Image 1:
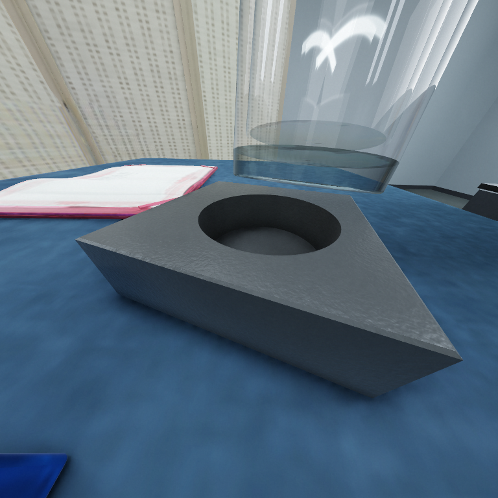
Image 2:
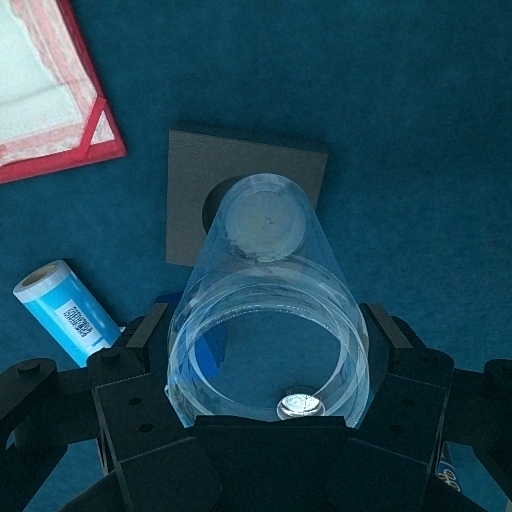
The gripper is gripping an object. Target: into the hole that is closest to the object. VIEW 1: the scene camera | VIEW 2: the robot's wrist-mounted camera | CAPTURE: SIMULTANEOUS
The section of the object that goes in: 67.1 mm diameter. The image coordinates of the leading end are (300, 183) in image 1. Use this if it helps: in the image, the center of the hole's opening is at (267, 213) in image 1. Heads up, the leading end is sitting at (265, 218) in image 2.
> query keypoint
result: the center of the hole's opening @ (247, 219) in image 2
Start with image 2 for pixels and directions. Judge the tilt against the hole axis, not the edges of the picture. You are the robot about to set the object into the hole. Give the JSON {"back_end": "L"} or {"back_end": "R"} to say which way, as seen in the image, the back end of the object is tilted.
{"back_end": "R"}
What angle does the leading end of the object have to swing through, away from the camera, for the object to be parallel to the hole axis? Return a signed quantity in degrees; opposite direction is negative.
-10.0
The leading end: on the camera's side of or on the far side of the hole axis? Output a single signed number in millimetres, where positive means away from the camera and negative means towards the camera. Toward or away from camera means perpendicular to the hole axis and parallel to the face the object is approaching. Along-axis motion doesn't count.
-9.9
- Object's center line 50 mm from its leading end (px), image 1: (337, 25)
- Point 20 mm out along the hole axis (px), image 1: (271, 171)
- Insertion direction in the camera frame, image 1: [-0.02, 0.81, 0.59]
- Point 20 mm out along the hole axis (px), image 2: (245, 231)
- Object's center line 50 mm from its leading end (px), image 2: (266, 240)
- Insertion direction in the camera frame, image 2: [0.06, -0.51, 0.86]
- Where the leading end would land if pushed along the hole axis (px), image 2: (266, 209)
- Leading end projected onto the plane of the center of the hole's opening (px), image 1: (294, 210)
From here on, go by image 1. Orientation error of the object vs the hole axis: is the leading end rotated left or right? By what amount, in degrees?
Left, 2.6 degrees
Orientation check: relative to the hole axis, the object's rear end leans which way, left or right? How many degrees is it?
Right, 2.6 degrees
